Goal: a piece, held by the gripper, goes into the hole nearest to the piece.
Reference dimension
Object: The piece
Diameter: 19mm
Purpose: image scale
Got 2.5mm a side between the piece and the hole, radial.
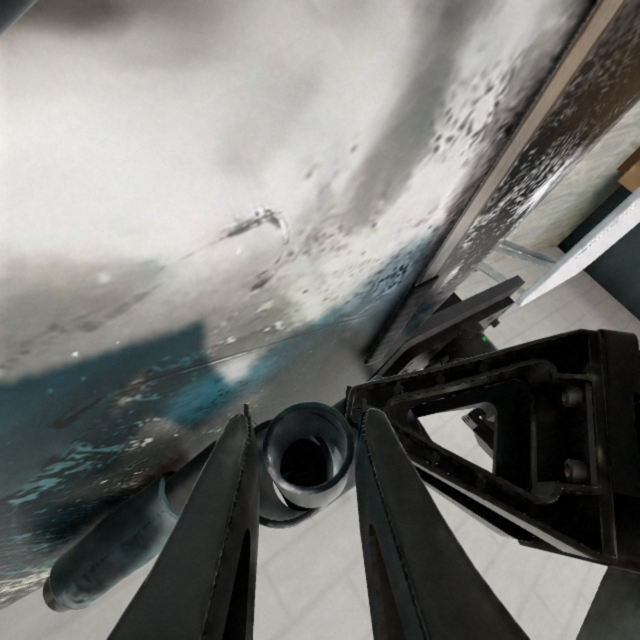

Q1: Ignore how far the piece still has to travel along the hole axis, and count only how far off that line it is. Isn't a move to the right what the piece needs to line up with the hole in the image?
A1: No
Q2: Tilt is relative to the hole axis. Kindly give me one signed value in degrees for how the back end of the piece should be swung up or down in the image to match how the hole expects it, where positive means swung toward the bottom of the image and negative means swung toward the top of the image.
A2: +8°
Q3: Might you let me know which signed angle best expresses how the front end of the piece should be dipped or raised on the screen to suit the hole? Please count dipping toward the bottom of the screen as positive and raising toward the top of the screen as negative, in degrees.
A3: -8°
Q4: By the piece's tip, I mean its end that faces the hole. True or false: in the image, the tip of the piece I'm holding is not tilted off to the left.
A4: False
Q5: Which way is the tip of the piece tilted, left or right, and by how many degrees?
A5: Left, 3 degrees
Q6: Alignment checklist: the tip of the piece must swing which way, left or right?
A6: right
